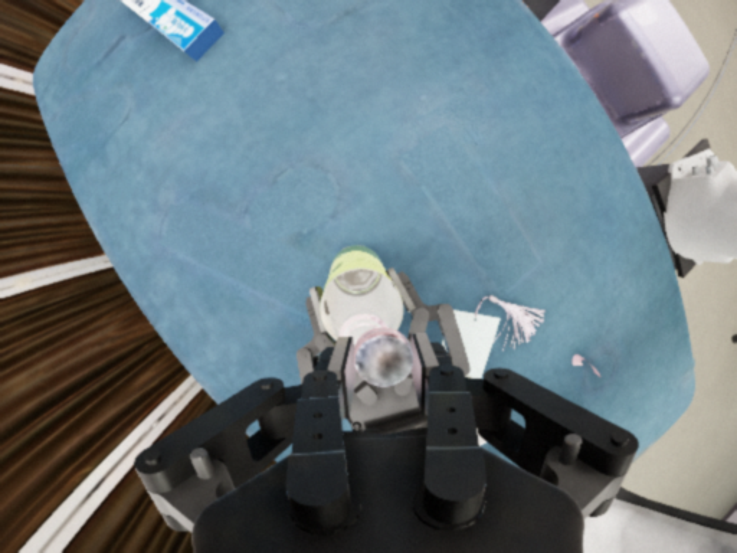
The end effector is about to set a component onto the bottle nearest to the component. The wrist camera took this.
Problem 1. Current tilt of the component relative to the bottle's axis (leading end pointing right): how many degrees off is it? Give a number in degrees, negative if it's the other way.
+1.3
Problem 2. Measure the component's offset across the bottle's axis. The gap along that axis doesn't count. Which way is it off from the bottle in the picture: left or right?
Right
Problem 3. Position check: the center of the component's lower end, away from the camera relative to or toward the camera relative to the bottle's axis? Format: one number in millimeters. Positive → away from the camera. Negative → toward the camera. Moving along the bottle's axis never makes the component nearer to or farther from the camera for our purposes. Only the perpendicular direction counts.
-6.2
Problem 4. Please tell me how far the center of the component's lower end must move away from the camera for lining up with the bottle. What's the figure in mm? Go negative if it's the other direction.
+6.2
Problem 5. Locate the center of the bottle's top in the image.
(365, 343)
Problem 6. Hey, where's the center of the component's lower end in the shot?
(382, 354)
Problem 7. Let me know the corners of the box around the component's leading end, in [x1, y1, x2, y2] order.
[353, 327, 411, 379]
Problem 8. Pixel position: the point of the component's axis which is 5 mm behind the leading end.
(382, 358)
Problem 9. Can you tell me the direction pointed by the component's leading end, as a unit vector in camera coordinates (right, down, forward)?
[0.03, -0.20, 0.98]
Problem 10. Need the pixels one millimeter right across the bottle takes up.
1.7
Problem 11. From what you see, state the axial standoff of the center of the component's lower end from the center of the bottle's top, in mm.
30.1
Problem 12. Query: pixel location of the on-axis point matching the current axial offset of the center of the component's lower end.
(364, 366)
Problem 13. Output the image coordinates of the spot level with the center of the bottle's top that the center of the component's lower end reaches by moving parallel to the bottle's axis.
(380, 333)
